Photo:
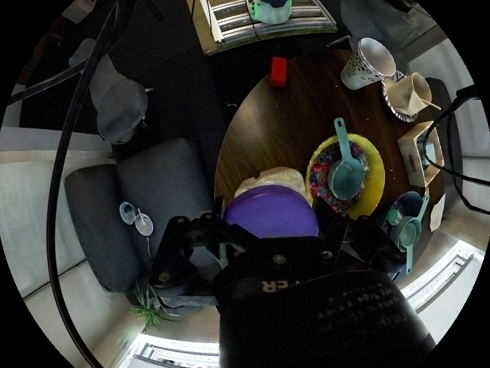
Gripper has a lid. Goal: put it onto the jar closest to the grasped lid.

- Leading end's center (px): [268, 230]
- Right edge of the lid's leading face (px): [314, 215]
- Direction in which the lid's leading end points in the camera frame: [-0.03, -0.36, 0.93]
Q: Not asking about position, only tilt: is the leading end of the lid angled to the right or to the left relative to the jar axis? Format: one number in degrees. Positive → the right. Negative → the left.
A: -1
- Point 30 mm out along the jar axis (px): [281, 228]
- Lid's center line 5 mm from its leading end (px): [269, 233]
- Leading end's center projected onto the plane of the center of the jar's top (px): [266, 218]
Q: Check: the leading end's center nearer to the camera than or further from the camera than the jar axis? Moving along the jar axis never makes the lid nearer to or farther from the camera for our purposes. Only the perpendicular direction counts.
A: Nearer
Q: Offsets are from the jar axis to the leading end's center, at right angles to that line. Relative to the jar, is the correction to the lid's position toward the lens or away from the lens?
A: Away from the lens
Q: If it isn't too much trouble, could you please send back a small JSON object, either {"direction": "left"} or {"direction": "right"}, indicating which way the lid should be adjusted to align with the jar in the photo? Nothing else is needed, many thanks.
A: {"direction": "right"}
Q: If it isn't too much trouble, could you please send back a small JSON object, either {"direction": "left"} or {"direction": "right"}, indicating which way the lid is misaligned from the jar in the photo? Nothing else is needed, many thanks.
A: {"direction": "left"}
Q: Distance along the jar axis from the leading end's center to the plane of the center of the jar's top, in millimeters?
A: Unclear from this far: about 22 to 44 mm. A closer look would help.
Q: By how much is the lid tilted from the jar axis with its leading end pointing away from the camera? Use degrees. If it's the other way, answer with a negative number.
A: -14
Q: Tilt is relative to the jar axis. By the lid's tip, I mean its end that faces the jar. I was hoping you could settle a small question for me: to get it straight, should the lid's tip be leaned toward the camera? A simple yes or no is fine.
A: No
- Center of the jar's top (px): [277, 219]
